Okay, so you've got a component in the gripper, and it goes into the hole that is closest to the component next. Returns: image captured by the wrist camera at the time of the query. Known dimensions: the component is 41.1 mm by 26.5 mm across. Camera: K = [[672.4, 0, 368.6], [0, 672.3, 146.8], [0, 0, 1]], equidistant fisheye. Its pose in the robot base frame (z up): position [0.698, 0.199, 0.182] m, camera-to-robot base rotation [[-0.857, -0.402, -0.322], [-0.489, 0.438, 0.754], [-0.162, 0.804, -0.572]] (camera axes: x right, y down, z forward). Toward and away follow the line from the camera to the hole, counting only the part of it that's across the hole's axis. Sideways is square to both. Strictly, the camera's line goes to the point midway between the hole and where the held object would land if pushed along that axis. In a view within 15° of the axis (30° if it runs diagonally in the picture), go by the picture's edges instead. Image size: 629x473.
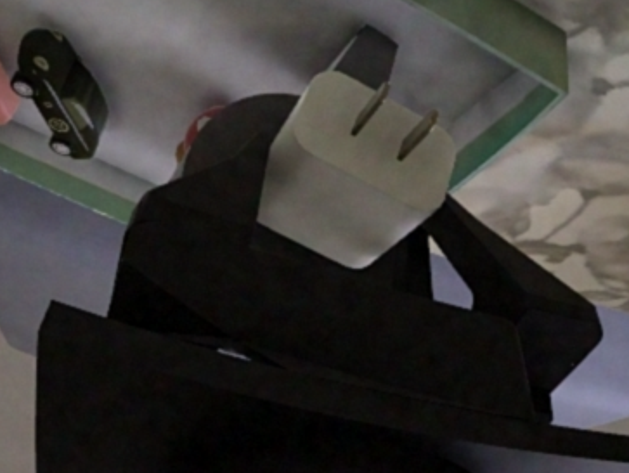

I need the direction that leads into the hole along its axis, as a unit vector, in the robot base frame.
[0.00, 1.00, 0.00]
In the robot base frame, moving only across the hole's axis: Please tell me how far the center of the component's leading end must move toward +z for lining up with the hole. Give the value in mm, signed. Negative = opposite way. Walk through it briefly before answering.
Move toward the bottom of the picture ≈ -3.7 mm, along [-0.86, 0.00, 0.50]
Move away from the viewer ≈ 2.1 mm, along [-0.50, 0.00, -0.86]
z: -3.7 × 0.5 + 2.1 × -0.86 = -3.7 mm
So: -3.7
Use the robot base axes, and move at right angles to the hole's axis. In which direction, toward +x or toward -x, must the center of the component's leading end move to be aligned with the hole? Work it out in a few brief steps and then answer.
Move toward the bottom of the picture ≈ -3.7 mm, along [-0.86, 0.00, 0.50]
Move away from the viewer ≈ 2.1 mm, along [-0.50, 0.00, -0.86]
x: -3.7 × -0.86 + 2.1 × -0.5 = 2.1 mm
So: +x
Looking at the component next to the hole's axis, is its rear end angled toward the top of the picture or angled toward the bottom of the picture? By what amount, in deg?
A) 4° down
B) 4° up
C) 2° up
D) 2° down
B
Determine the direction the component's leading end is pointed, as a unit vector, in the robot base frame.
[-0.09, 1.00, 0.00]
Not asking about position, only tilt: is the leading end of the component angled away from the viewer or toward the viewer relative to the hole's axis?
away
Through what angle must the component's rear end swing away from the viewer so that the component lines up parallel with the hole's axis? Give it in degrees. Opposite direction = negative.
+3
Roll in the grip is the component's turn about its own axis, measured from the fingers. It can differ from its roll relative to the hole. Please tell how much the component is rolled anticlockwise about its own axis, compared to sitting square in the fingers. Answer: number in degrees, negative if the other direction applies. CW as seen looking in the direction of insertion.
-9
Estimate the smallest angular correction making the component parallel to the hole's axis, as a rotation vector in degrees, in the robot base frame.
[0, 0, -5]
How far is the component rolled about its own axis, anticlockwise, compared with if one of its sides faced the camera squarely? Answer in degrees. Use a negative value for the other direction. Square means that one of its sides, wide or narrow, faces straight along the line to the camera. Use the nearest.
+17
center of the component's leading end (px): (317,208)
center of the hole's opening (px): (305,202)
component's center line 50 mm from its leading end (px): (393,122)
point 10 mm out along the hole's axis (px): (319,189)
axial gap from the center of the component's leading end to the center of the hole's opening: 5.9 mm
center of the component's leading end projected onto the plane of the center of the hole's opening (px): (309,215)
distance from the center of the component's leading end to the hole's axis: 4.3 mm
